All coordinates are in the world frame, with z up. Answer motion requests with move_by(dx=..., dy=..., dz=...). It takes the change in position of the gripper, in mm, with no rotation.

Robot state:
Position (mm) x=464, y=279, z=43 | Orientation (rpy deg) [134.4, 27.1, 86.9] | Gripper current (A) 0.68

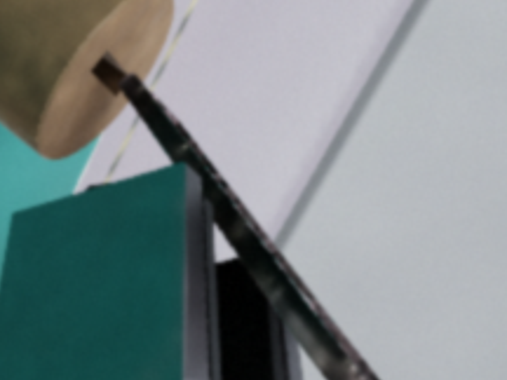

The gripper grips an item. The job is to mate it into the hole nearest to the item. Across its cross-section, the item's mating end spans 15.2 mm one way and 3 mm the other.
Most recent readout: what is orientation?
[134.4, 27.1, 86.9]
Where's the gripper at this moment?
x=464, y=279, z=43
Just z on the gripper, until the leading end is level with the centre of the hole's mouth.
move_by(dx=0, dy=0, dz=-8)
